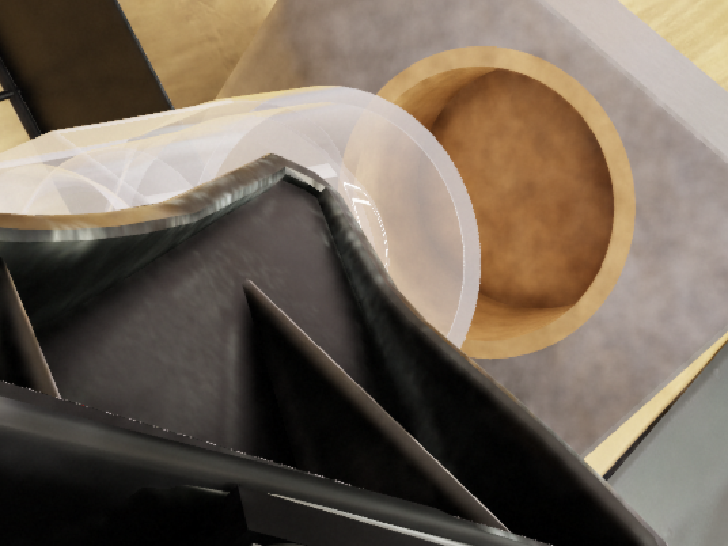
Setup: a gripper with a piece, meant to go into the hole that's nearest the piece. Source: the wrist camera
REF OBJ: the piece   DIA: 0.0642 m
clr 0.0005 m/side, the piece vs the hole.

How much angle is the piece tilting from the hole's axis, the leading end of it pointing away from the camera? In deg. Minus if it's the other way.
1
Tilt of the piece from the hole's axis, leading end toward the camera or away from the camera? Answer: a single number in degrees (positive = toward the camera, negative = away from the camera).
-1
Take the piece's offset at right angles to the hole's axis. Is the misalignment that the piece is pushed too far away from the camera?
Yes
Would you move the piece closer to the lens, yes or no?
Yes
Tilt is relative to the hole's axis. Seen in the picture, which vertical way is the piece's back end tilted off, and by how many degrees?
Up, 4°
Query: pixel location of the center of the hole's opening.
(474, 207)
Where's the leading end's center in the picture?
(321, 258)
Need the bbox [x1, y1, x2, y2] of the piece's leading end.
[189, 86, 480, 423]
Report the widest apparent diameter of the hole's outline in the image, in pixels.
275 px
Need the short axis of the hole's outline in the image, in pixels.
258 px
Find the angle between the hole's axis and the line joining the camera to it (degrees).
24 degrees
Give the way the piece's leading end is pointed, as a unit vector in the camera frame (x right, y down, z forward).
[0.58, -0.13, 0.80]
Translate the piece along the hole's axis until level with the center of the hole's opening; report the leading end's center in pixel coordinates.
(463, 210)
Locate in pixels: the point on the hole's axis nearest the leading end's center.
(333, 254)
